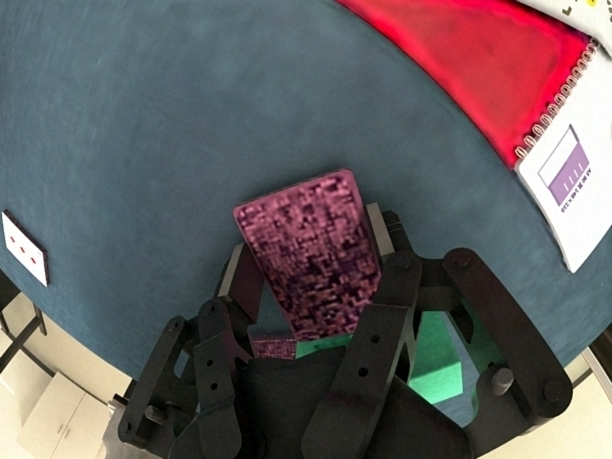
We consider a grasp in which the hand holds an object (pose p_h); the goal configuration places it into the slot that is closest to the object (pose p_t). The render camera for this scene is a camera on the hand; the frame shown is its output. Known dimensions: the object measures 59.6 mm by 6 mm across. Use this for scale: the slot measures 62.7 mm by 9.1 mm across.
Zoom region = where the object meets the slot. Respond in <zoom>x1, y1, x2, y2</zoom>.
<zoom>170, 120, 460, 410</zoom>
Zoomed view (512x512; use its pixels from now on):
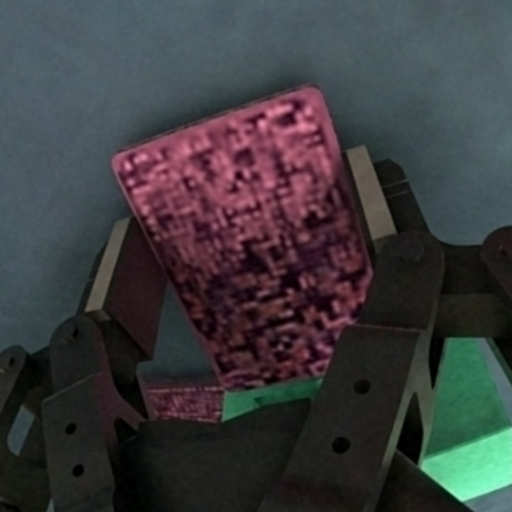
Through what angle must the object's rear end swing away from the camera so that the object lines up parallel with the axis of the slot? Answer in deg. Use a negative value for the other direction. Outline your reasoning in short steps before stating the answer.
Leading end at (309, 372)
50 mm back along its center line: (260, 249)
If it were straight, that would be at (244, 263)
The difference has a component of 4.9 px further from the camera
At about 1.77 px/mm, that's 4.9 / 1.77 = 2.8 mm
Its rear end leans asin(2.8 / 50) = 3° that way, so its leading end points nearer to the camera
=> -3
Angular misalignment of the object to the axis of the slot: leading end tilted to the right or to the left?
left
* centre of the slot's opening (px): (333, 385)
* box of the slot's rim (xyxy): [252, 347, 420, 417]
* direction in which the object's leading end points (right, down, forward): [0.35, 0.88, 0.32]
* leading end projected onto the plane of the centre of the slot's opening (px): (322, 393)
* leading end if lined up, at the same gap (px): (321, 364)
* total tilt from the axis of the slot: 8°
